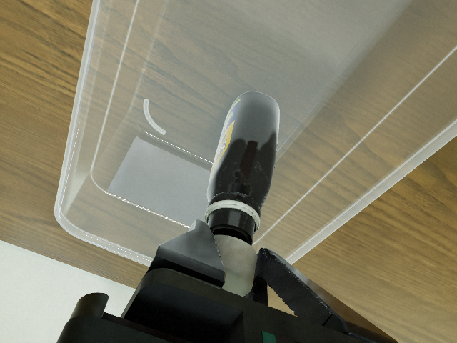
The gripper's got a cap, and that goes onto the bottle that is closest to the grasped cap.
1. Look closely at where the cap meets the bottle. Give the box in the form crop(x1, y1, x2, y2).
crop(180, 200, 280, 300)
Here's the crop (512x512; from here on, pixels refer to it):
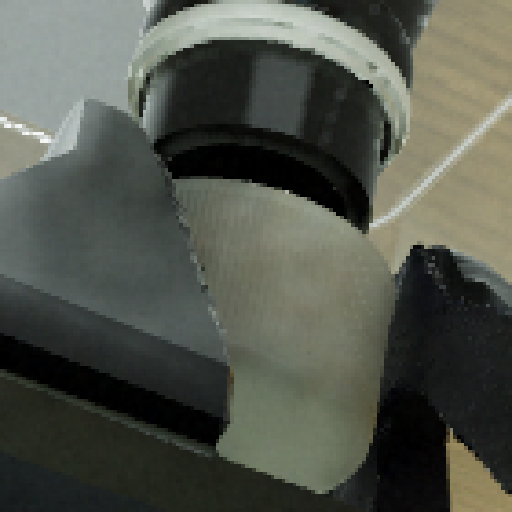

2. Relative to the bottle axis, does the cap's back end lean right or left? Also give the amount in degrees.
1° left

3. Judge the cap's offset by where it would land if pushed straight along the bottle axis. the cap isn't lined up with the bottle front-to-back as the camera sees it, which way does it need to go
back, away from the camera

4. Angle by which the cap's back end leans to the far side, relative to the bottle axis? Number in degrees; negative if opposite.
0

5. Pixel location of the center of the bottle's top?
(248, 206)

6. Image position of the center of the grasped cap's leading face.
(237, 273)

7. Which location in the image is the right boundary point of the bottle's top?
(371, 230)

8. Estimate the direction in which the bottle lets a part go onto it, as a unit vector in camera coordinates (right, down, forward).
[0.15, -0.68, 0.71]

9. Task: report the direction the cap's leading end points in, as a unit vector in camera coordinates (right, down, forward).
[0.16, -0.68, 0.72]

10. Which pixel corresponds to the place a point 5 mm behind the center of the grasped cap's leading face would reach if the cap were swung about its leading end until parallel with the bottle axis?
(229, 320)

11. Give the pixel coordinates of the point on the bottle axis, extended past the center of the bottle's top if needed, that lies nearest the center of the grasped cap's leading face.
(232, 290)

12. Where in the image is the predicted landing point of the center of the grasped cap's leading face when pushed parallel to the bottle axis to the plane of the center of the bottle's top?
(252, 189)
